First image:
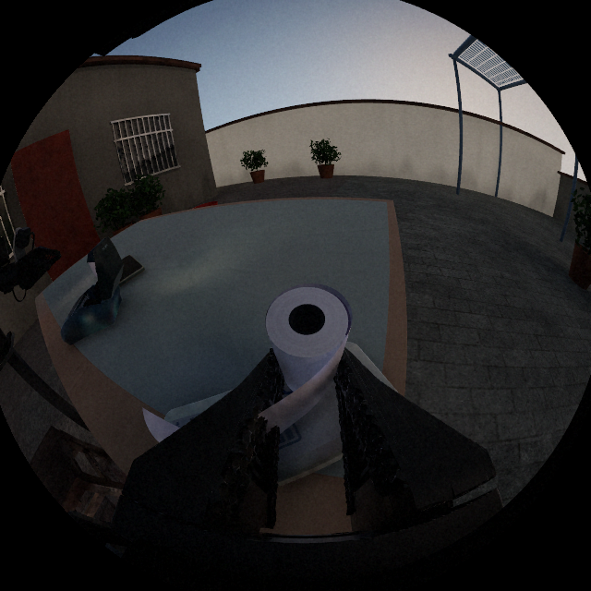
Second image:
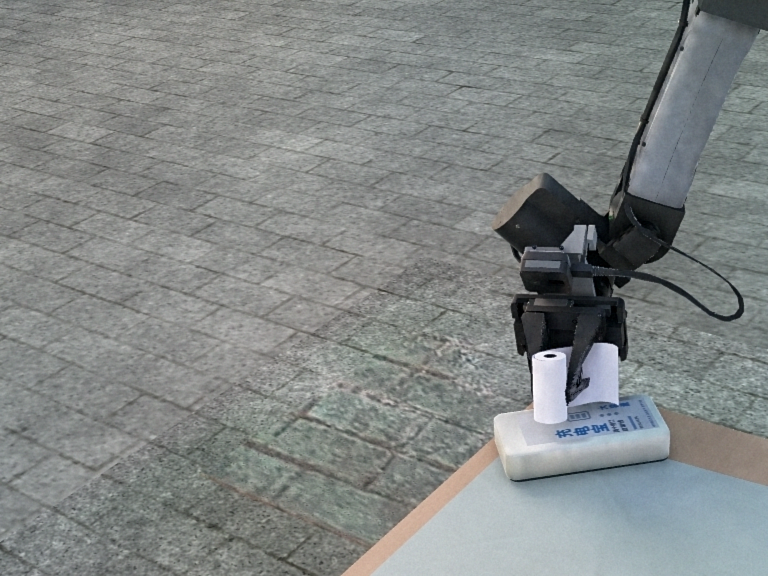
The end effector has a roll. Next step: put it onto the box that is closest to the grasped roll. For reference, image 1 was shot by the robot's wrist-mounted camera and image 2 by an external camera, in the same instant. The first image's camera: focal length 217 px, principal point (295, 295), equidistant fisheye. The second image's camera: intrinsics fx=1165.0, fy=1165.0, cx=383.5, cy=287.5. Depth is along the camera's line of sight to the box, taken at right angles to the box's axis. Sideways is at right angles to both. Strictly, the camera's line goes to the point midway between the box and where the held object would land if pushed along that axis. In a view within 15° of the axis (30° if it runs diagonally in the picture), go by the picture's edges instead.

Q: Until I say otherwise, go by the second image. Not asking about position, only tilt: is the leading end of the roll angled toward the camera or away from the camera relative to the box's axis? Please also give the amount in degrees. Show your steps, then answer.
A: If it were straight, the roll would be seen about 55° from end-on
It's seen about 70° from end-on
Its upper end leans 70 - 55 = 15° away from the camera, so its leading end points toward the camera
Answer: Toward, 15°

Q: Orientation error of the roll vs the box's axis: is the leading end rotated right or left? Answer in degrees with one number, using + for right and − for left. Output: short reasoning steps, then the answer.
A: Leading end at (573, 411)
50 mm back along its center line: (572, 356)
If it were straight, that would be at (573, 362)
The difference has a component of 0.3 px left
At about 1.18 px/mm, that's 0.3 / 1.18 = 0.3 mm
Its upper end leans asin(0.3 / 50) = 0° that way
Answer: 0
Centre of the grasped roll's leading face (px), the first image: (279, 407)
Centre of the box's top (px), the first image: (274, 421)
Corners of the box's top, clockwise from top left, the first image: (162, 411), (351, 337), (410, 406), (177, 504)
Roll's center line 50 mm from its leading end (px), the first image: (257, 383)
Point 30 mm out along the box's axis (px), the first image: (262, 400)
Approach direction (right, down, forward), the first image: [0.11, 0.79, 0.61]
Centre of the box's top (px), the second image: (580, 422)
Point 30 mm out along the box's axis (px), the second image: (579, 394)
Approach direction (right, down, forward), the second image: [0.09, 0.88, 0.47]
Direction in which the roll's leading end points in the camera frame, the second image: [0.06, 0.97, 0.24]
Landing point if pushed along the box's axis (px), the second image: (574, 424)
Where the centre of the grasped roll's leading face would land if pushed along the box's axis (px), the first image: (283, 416)
